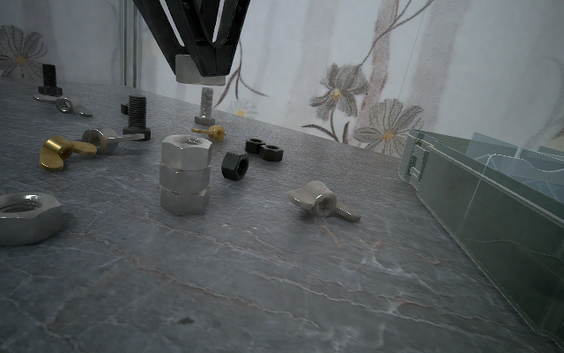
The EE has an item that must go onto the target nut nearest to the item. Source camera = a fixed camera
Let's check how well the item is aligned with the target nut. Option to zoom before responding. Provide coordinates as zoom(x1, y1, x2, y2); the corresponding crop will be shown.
zoom(140, 50, 260, 170)
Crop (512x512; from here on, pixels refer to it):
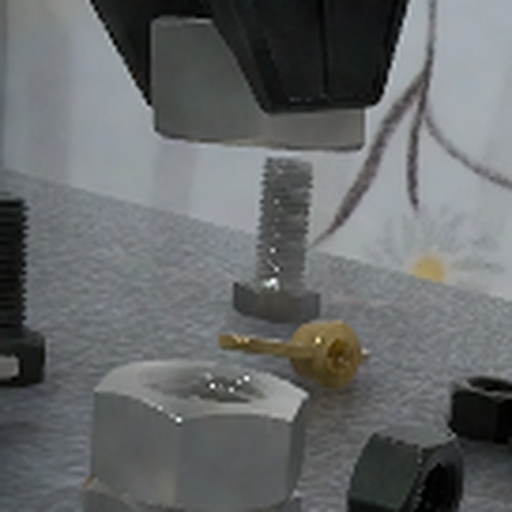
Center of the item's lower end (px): [261, 144]
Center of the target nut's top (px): [207, 382]
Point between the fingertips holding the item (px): [259, 94]
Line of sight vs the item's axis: 88°
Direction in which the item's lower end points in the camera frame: [-0.08, 0.95, 0.31]
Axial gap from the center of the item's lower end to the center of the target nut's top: 29.3 mm
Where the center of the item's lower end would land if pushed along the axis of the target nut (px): [241, 381]
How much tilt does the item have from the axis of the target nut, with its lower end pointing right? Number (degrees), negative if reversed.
5
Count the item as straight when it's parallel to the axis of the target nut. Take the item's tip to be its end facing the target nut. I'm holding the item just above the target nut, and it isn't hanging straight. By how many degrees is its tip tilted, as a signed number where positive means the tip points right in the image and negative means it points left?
5°
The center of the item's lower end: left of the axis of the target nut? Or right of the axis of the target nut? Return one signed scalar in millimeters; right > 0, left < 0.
4.1
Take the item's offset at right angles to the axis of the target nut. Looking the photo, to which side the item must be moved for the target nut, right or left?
Left
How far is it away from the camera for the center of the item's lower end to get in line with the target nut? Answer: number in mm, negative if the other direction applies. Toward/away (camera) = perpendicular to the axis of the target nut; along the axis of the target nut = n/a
-2.2
